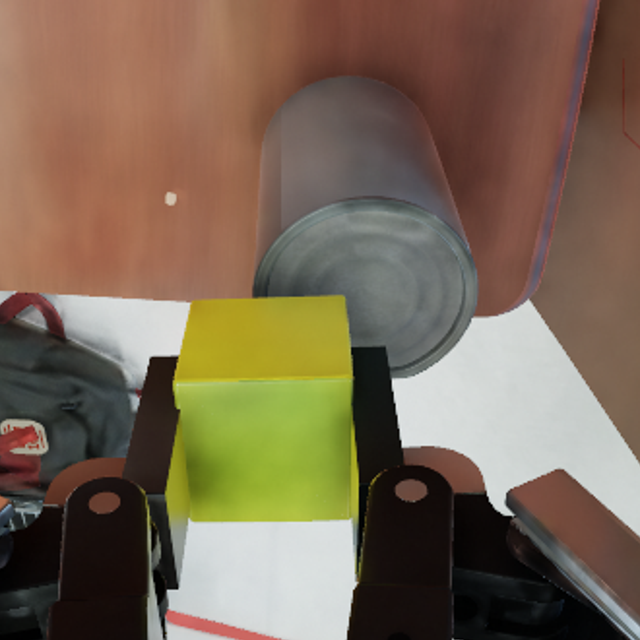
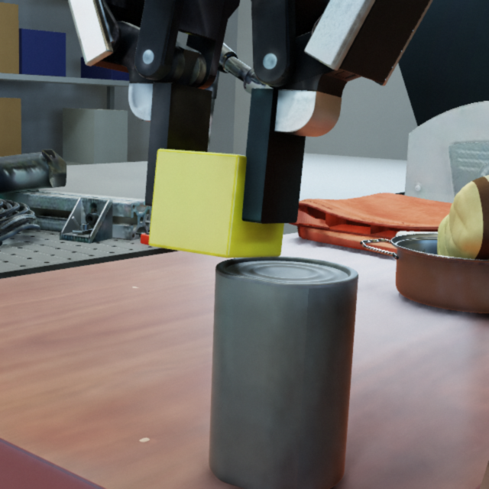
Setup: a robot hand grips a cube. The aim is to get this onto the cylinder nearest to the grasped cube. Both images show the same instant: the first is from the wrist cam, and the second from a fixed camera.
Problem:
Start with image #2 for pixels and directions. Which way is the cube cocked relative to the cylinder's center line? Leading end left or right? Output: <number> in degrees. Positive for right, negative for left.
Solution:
-3.2
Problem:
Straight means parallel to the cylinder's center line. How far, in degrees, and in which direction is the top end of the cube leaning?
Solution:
3.2° to the right
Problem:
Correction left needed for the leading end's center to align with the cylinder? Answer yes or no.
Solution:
no
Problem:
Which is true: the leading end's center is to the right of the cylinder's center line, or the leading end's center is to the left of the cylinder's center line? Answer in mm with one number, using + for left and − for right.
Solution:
22
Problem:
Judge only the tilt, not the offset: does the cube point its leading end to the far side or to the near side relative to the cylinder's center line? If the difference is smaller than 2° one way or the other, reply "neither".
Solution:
near side
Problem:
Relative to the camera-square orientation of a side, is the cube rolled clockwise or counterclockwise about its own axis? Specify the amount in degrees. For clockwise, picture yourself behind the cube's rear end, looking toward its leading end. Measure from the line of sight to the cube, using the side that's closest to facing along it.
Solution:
clockwise, 33.9°
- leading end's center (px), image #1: (271,365)
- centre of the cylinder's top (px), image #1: (365,297)
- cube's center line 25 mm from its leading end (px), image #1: (267,442)
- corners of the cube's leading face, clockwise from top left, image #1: (190,298), (345,293), (346,427), (203,430)
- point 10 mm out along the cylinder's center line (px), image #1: (369,328)
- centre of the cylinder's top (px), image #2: (286,271)
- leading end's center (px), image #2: (215,251)
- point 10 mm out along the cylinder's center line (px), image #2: (288,239)
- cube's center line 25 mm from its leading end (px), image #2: (224,168)
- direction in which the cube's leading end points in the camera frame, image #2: [-0.10, 0.99, 0.07]
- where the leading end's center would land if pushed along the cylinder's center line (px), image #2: (215,268)
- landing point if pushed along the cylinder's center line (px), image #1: (272,349)
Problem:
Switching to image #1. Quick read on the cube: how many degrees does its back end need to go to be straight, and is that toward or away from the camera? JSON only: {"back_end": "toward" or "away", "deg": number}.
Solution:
{"back_end": "away", "deg": 6.6}
